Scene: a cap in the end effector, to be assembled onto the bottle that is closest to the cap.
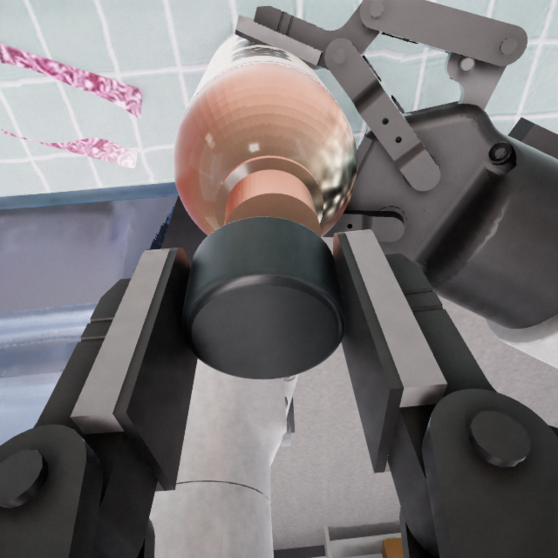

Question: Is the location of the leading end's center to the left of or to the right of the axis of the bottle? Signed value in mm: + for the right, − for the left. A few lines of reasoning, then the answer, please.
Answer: Leading end at [263, 276], bottle at [272, 238]
Gap along the axis ≈ 18.1 mm
Pushed straight on, it lands at [261, 232]
Its miss has a component of 10.5 px to the left
Scale that way ≈ 3.94 px/mm
Offset = 10.5 / 3.94 = 2.7 mm
=> -2.7
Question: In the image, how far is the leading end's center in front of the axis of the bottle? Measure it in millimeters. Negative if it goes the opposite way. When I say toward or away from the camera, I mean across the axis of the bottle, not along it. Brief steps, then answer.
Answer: Leading end at [263, 276], bottle at [272, 238]
Gap along the axis ≈ 18.1 mm
Pushed straight on, it lands at [261, 232]
Its miss has a component of 6.9 px toward the viewer
Scale that way ≈ 3.35 px/mm
Offset = 6.9 / 3.35 = 2.1 mm
=> 2.1
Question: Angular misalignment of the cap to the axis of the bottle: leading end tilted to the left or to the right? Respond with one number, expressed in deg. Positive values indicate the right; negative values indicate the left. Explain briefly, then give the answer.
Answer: Leading end at [263, 276]
10 mm back along its center line: [264, 311]
If it were straight, that would be at [265, 309]
The difference has a component of 1.3 px to the left
At about 5.18 px/mm, that's 1.3 / 5.18 = 0.3 mm
Its tail end leans asin(0.3 / 10) = 2° that way, so its leading end points to the right
=> 2
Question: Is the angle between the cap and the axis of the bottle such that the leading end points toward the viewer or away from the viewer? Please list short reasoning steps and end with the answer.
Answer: If it were straight, the cap would be seen about 39° from end-on
It's seen about 42° from end-on
Its tail end leans 42 - 39 = 3° away from the viewer, so its leading end points toward the viewer
=> Toward
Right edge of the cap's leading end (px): [335, 272]
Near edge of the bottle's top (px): [269, 192]
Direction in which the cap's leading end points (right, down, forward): [-0.04, -0.67, 0.74]
